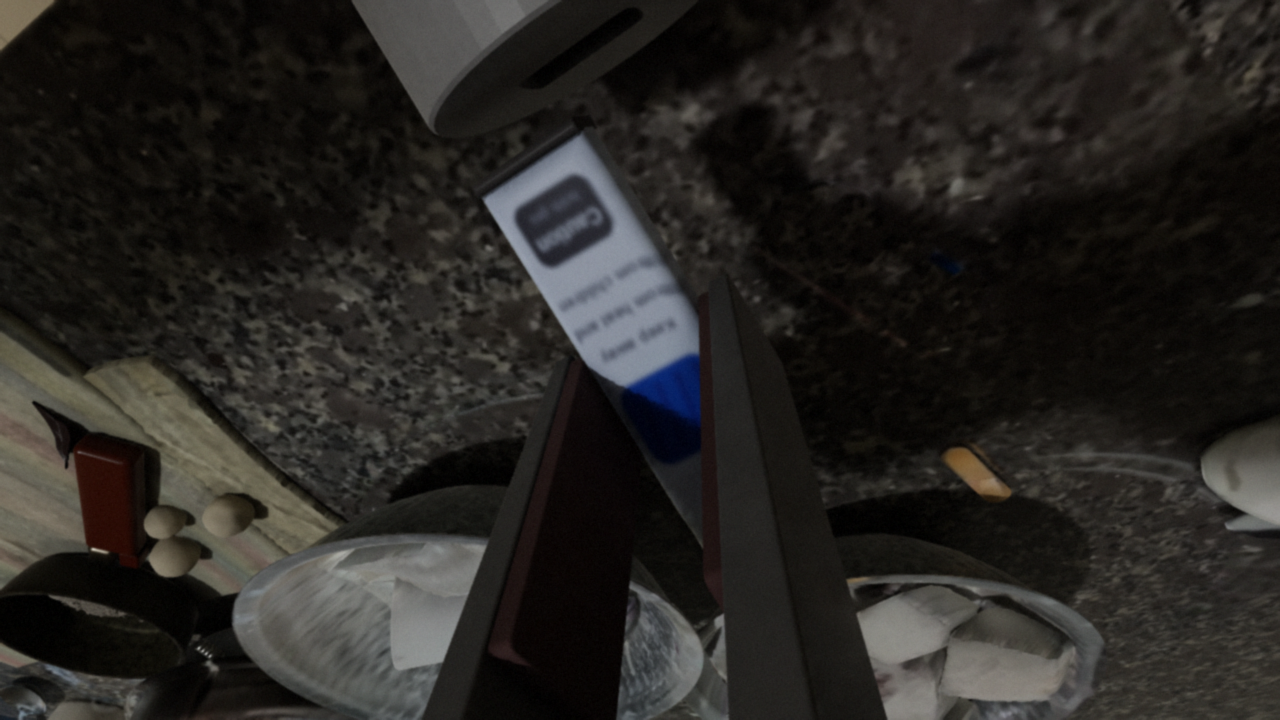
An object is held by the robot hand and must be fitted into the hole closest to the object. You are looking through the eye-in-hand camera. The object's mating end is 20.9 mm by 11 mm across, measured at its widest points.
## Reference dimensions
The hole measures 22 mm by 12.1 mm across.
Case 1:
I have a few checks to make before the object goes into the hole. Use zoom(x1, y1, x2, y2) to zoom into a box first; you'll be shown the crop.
zoom(110, 0, 830, 720)
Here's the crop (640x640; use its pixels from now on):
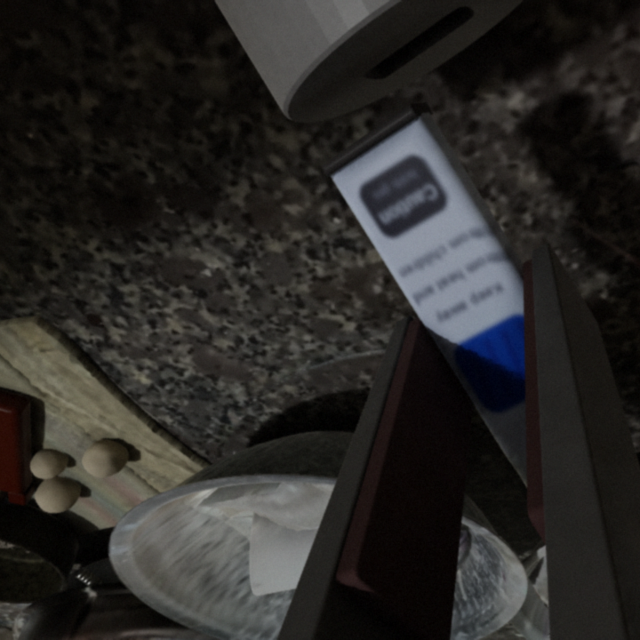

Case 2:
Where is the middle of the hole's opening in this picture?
[419, 45]

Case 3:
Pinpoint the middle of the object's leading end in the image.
[373, 133]

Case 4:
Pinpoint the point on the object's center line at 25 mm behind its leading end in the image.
[446, 256]

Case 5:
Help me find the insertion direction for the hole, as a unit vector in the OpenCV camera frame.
[-0.49, -0.84, -0.23]

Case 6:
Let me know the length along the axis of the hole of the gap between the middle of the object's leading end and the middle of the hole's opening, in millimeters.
9.7 mm

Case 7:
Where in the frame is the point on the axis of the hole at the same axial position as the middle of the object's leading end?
[446, 95]

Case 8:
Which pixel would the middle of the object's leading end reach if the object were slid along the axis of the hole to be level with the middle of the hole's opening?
[344, 81]

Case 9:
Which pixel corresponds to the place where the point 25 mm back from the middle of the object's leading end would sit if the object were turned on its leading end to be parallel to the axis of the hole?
[445, 257]

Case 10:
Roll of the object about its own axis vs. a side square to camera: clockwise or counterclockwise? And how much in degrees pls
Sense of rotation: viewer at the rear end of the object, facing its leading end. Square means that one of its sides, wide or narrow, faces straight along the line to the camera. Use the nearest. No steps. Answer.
Counterclockwise, 20 degrees

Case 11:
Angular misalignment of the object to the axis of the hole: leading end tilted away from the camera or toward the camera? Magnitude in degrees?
Toward, 1 degree

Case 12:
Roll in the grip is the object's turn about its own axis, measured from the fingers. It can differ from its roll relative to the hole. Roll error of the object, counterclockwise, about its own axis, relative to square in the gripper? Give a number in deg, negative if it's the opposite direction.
1

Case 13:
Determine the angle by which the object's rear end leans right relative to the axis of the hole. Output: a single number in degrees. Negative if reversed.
1

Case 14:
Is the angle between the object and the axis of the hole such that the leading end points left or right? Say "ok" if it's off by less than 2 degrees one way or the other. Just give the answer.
ok

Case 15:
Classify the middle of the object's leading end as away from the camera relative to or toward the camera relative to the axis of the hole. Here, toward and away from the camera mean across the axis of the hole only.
Toward

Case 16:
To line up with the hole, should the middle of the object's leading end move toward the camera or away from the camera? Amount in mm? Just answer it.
Away, 5.9 mm

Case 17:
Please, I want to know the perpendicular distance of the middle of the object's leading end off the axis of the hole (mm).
15.8 mm
